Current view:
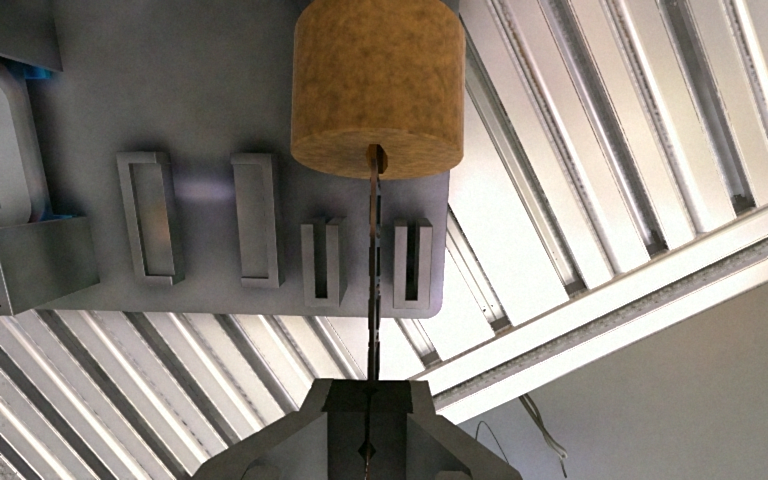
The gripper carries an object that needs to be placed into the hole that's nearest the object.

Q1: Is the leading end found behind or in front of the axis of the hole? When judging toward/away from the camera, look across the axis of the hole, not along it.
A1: in front

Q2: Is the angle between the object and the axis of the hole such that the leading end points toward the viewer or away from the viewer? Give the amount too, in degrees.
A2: away, 1.4 deg

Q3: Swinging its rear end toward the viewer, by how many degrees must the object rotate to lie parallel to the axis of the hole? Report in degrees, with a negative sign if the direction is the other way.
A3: -1.4

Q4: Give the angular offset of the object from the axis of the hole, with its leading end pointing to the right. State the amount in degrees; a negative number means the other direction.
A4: -0.7

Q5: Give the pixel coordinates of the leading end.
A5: (376, 173)

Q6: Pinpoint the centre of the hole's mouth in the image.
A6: (377, 161)

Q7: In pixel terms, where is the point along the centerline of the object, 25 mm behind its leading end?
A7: (375, 254)

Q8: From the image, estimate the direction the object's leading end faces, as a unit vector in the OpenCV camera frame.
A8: [0.01, -1.00, 0.05]

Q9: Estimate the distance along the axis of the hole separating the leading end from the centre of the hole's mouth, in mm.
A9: 4.5 mm

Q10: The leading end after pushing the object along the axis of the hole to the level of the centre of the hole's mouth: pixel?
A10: (376, 159)

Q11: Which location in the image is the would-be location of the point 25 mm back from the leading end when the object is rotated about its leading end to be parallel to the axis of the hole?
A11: (374, 254)
